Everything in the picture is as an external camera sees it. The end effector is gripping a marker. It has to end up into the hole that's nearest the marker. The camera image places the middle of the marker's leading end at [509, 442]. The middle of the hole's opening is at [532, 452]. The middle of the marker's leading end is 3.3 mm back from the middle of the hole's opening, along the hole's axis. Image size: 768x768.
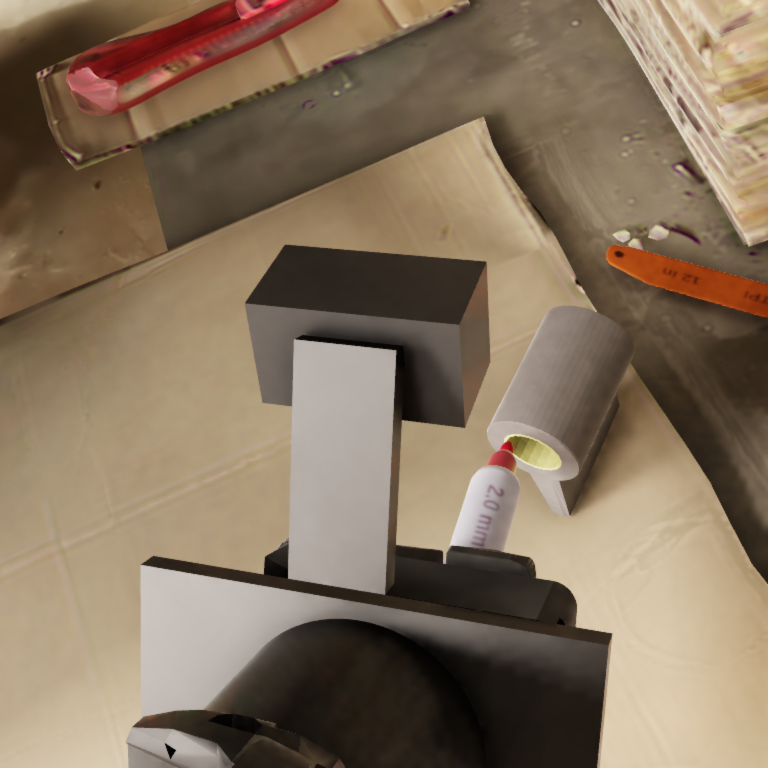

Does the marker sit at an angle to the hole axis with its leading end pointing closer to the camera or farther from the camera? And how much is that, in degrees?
18° farther
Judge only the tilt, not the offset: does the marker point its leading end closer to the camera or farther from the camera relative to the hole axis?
Farther
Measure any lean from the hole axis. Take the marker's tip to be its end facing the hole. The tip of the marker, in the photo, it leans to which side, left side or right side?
left
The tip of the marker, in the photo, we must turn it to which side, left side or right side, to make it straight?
right
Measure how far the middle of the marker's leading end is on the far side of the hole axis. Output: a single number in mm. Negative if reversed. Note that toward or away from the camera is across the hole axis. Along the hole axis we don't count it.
-5.9
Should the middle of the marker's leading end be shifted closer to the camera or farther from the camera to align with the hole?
Farther
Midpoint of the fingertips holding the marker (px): [466, 572]
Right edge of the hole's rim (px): [558, 464]
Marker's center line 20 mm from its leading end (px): [495, 487]
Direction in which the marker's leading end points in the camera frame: [0.28, -0.67, 0.69]
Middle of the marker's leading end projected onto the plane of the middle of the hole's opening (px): [513, 434]
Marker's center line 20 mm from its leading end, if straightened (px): [483, 493]
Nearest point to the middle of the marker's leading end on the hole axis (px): [528, 460]
